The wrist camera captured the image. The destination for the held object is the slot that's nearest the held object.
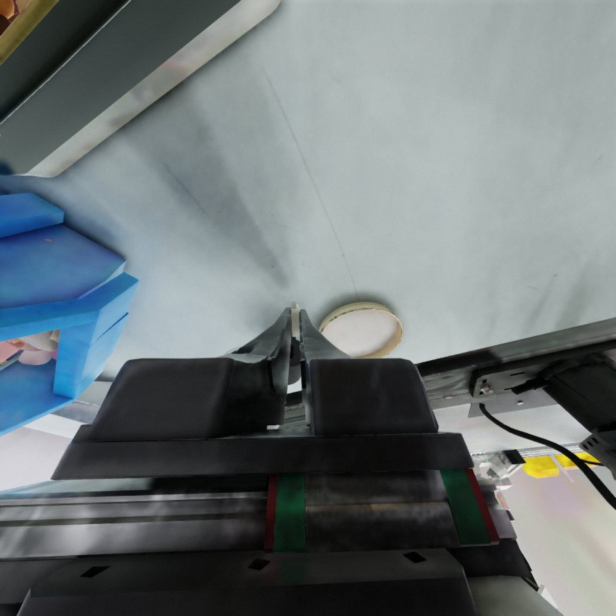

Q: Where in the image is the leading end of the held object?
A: (296, 333)
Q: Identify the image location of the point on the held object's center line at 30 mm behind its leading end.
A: (295, 303)
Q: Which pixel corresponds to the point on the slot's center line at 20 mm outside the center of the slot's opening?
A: (292, 336)
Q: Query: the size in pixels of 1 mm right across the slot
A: 1.1
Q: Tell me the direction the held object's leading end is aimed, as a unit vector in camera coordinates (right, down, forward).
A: [-0.01, 0.86, 0.51]
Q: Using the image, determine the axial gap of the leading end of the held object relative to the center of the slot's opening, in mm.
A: 22.0 mm
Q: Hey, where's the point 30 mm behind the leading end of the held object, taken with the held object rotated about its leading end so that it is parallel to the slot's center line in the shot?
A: (300, 307)
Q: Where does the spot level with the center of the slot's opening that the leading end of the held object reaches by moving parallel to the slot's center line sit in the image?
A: (293, 349)
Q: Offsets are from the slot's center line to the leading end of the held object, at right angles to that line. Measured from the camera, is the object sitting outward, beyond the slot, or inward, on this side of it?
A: Outward
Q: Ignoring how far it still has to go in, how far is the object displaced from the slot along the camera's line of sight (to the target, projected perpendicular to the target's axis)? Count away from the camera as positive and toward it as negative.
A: +2.2 mm
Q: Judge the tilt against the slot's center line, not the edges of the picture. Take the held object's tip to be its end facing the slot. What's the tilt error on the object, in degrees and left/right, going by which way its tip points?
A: 9° right
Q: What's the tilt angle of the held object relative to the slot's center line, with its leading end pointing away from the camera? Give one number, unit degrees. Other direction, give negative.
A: -8
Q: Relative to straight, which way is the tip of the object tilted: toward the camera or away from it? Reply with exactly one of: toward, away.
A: toward
